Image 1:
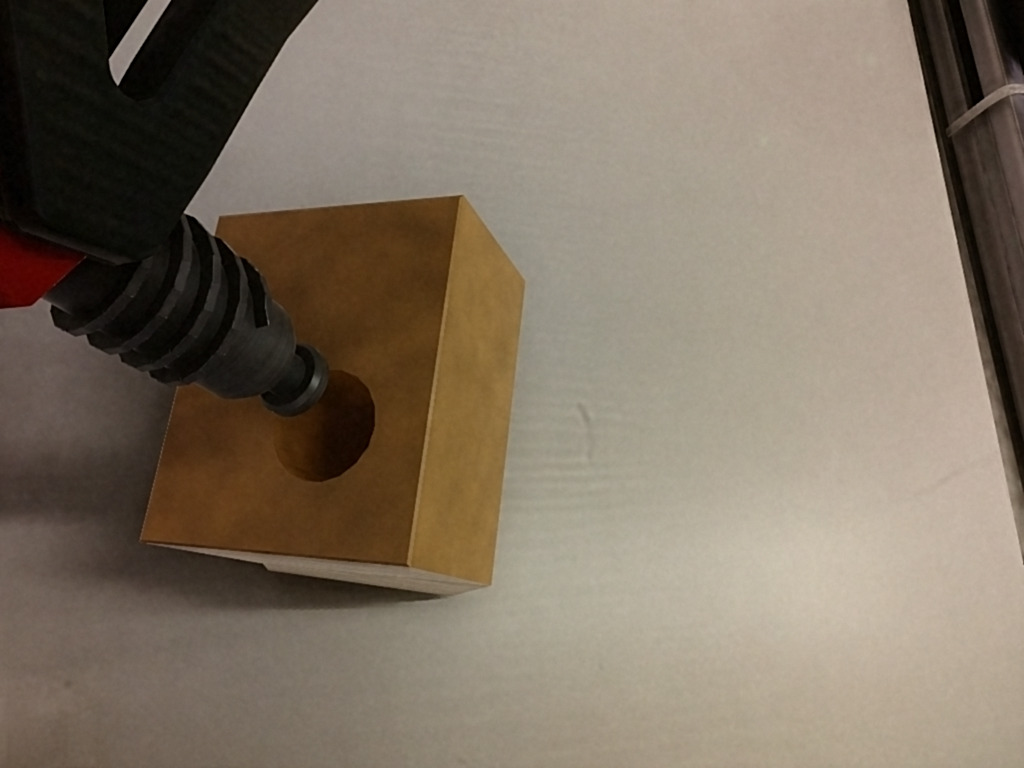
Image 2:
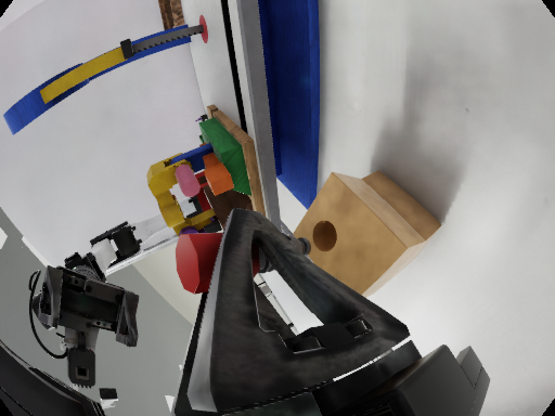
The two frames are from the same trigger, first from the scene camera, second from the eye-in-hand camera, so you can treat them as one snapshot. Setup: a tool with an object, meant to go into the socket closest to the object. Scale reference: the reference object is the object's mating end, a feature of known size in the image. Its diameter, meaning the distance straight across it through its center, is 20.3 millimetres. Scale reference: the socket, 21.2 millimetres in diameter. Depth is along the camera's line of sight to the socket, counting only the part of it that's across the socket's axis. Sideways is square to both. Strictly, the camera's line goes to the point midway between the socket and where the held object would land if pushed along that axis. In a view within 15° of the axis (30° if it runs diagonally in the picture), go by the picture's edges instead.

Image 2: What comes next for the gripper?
Swing the object's back end 6° away from the camera, pivoting on its leading end. Shift the object 5 mm up in the image and 3 mm toward the camera. Then push it straight in.
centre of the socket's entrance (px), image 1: (323, 424)
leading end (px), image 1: (300, 384)
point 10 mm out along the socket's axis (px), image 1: (291, 409)
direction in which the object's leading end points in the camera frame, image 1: [0.37, 0.40, 0.84]
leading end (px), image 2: (304, 246)
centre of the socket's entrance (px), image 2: (324, 236)
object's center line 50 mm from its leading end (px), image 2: (238, 257)
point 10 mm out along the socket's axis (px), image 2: (314, 237)
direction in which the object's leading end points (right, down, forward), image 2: [0.70, 0.02, 0.71]
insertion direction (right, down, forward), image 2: [0.78, 0.03, 0.63]
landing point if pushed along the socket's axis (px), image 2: (321, 244)
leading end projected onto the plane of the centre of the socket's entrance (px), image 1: (353, 413)
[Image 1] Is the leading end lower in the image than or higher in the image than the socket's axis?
higher
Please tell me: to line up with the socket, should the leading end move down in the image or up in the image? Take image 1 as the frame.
down
